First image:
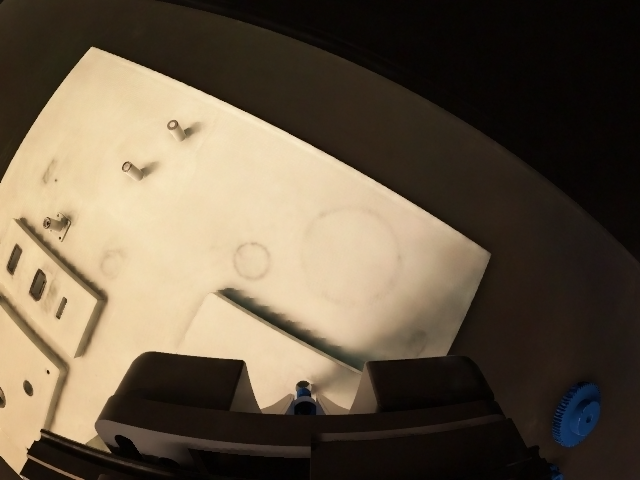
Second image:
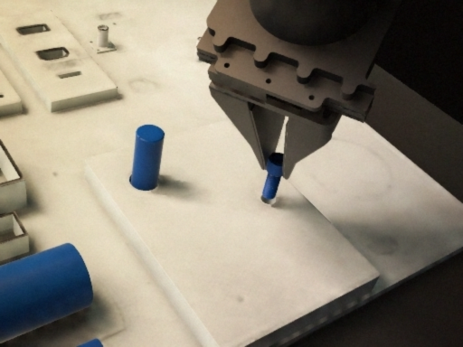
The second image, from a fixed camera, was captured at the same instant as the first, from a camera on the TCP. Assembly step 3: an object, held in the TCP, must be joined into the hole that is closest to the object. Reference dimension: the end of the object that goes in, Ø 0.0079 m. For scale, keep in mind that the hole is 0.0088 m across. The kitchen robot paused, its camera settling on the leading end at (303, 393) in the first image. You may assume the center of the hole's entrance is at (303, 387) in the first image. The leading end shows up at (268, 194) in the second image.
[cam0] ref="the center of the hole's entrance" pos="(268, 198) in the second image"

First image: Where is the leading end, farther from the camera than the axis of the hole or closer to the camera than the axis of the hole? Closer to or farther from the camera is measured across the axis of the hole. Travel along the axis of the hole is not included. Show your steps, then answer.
The first image: leading end at (303, 393), hole at (303, 387)
The second image: leading end at (268, 194), hole at (268, 198)
Let g be the gap along the axis, d the offset away from the first image's camera, and s the offset to the right in the first image
s ≈ -0.2 mm
In the first image it looks 3.5 mm out along the axis: 0.31 g + 0.95 d = 3.5
In the second image it looks 2.4 mm out along the axis: 0.75 g - 0.66 d - 0.08 s = 2.4
Solving: g = 5.0 mm, d = 2.1 mm
Final answer: farther
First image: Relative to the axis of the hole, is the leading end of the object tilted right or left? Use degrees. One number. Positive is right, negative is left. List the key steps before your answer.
Leading end at (303, 393)
20 mm back along its center line: (305, 406)
If it were straight, that would be at (305, 406)
The difference has a component of 0.2 px left
At about 1.99 px/mm, that's 0.2 / 1.99 = 0.1 mm
Its back end leans asin(0.1 / 20) = 0° that way
Final answer: 0
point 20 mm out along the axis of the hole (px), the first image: (304, 399)
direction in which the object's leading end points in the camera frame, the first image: [-0.08, 0.13, 0.99]
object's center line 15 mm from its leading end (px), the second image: (274, 176)
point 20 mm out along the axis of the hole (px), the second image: (275, 173)
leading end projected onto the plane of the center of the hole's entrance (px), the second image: (267, 200)
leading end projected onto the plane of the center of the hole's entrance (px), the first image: (303, 391)
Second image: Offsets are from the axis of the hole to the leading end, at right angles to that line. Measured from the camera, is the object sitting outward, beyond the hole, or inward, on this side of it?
Inward
